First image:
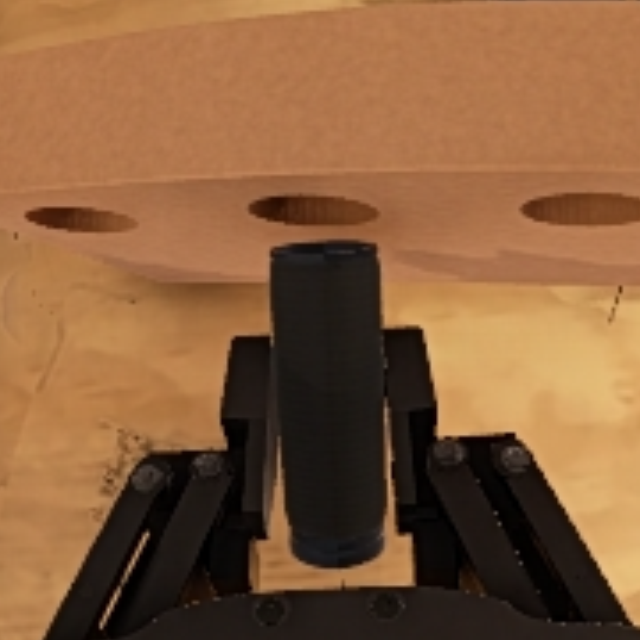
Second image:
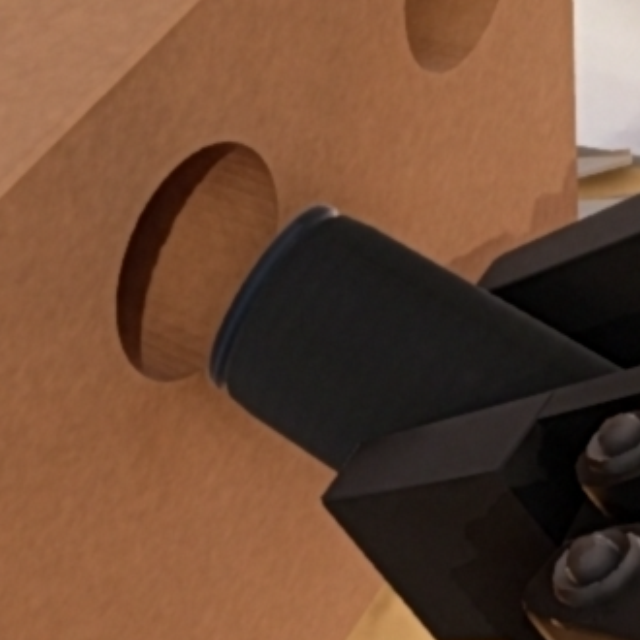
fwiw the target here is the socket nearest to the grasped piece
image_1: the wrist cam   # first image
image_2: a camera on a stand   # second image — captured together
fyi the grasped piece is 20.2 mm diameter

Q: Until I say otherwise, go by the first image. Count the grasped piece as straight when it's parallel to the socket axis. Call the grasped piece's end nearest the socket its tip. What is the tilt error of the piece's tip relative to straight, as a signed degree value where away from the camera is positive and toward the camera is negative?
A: -18°

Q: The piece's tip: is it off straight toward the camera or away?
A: Toward, by 18°.

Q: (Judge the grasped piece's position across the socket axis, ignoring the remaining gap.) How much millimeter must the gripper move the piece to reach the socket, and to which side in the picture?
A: 2.1 mm to the left

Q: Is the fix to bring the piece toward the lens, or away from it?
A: Toward the lens, 2.4 mm.

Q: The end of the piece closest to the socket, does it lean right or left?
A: It leans left.
